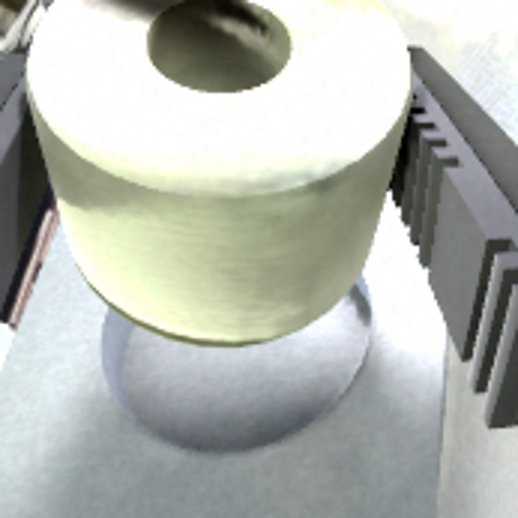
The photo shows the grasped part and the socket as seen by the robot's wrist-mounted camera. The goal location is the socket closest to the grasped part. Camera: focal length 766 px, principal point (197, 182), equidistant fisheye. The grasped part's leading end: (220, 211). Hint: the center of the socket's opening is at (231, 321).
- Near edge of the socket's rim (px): (283, 439)
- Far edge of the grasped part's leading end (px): (175, 105)
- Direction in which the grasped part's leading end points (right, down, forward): [0.02, 0.63, 0.78]
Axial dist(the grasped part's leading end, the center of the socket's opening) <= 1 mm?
No
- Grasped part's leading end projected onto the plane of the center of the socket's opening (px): (263, 313)
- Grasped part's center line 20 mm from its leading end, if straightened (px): (176, 105)
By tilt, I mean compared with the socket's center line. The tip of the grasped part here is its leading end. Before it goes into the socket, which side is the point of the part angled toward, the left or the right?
It's angled toward the left.
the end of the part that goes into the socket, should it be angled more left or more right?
right
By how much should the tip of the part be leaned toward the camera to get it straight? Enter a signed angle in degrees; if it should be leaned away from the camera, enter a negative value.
8°
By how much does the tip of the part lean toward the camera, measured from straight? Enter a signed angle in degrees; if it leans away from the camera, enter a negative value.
-8°
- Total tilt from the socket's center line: 15°
